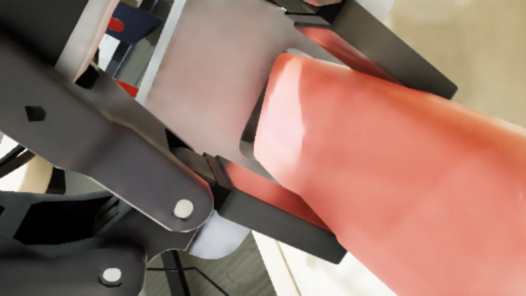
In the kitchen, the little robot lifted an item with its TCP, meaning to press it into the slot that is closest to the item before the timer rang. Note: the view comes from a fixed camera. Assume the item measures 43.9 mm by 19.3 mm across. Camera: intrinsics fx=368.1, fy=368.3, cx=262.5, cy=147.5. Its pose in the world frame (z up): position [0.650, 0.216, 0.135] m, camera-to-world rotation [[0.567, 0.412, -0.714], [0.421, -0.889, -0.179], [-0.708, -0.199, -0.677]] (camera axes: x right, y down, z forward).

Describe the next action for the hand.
Twist the item 13 degrees clockwise, as seen from its back end. Then slide it straight in.
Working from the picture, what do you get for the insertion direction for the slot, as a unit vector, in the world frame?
[-0.95, 0.00, -0.30]
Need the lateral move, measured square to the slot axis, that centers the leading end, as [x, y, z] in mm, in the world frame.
[0.0, -0.1, -0.1]
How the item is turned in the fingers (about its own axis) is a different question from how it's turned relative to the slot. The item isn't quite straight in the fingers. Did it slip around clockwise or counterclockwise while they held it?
It slipped around counterclockwise, 19 degrees.
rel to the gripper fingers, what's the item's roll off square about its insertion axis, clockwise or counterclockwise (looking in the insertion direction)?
counterclockwise
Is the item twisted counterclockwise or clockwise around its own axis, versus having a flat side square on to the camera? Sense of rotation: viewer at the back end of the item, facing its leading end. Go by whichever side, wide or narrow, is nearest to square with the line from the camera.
Counterclockwise
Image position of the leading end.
x=284, y=110
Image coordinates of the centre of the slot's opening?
x=281, y=109
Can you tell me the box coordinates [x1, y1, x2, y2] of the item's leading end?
[249, 49, 319, 165]
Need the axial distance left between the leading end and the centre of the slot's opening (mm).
3
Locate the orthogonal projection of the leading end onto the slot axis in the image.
x=284, y=111
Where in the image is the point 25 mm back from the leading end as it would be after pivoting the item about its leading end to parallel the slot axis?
x=312, y=128
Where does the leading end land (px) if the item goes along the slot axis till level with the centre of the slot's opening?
x=281, y=109
